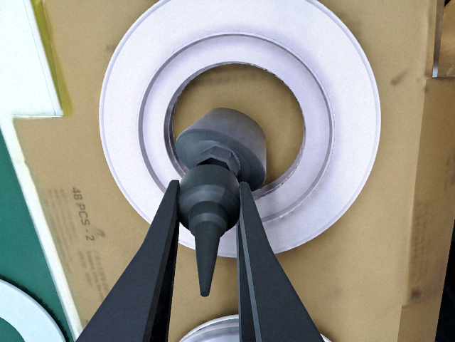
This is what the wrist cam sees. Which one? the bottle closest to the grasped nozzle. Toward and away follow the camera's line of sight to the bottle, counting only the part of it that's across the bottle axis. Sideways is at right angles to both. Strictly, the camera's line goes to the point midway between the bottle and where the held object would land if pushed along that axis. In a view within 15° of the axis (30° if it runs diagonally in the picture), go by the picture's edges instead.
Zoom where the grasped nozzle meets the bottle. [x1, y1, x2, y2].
[100, 120, 320, 340]
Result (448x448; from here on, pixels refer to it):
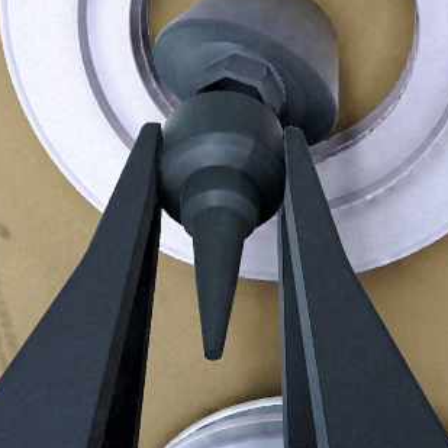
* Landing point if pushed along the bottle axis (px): [226, 134]
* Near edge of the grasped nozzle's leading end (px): [248, 94]

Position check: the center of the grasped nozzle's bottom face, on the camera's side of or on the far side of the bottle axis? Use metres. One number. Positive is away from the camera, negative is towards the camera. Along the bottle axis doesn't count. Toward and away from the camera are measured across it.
0.004

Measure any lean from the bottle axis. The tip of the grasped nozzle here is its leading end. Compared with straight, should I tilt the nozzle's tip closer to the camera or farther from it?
Farther from the camera.

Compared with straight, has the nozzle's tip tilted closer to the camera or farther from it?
Closer to the camera.
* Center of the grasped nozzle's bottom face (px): [222, 142]
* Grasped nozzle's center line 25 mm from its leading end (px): [219, 223]
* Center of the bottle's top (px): [229, 116]
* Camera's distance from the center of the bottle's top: 13.7 cm
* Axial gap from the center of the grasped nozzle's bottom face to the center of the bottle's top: 0.004 m
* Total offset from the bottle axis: 0.004 m
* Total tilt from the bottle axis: 16°
